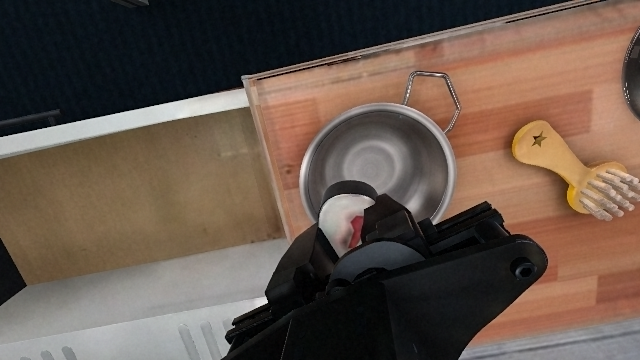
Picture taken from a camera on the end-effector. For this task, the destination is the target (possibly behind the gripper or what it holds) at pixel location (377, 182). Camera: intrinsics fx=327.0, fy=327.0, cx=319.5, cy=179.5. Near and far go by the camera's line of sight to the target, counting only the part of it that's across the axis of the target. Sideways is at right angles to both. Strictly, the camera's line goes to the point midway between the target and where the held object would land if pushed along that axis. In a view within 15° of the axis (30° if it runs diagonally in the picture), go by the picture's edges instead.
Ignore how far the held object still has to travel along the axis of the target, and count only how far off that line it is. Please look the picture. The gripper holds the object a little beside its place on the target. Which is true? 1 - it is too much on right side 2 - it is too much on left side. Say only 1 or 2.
2

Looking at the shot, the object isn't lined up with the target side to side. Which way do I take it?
Right

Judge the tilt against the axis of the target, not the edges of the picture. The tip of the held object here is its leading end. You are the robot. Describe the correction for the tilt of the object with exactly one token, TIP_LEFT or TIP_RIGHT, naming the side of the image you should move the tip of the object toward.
TIP_LEFT

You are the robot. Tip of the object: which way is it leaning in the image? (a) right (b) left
a

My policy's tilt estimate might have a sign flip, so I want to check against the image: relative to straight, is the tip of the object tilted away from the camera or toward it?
The tip is tilted away from the camera.
